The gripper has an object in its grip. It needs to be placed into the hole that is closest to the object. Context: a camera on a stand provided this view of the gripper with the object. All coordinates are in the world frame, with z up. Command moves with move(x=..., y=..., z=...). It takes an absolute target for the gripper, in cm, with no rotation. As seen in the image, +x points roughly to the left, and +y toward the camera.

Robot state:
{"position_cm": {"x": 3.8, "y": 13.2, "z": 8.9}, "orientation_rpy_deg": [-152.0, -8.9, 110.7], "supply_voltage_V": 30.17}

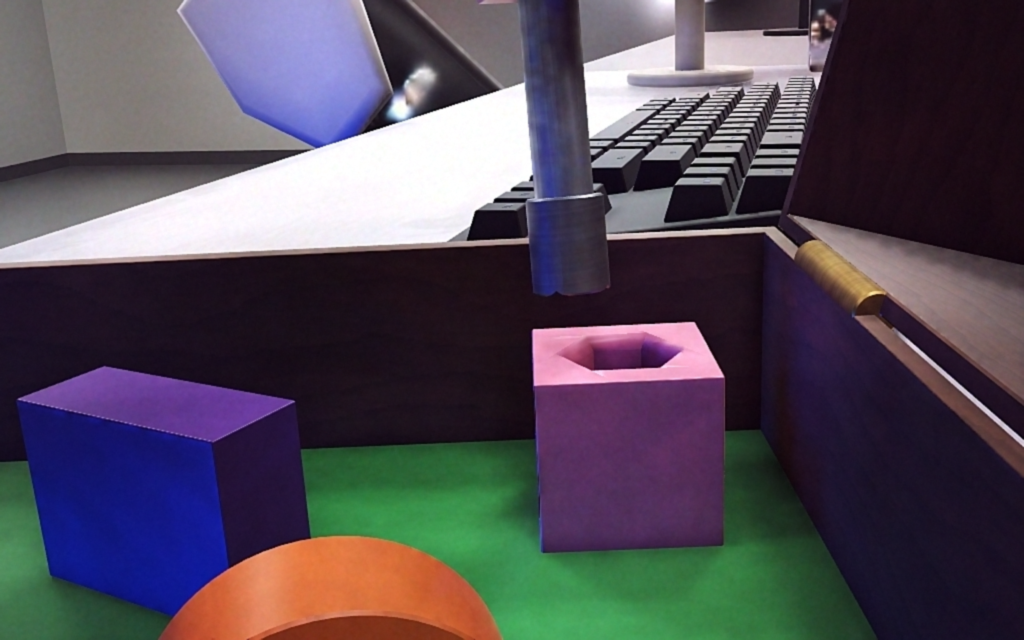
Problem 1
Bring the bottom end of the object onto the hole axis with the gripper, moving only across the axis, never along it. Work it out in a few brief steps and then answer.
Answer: Now at {"x": 3.8, "y": 13.2, "z": 8.9}
Move by {"x": -0.7, "y": 0.3, "z": 0.0}
x: 3.8 - 0.7 = 3.1
y: 13.2 + 0.3 = 13.5
z: 8.9 + 0.0 = 8.9
Answer: move(x=3.1, y=13.5, z=8.9)
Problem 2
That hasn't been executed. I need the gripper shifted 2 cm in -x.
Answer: move(x=1.8, y=13.2, z=8.9)
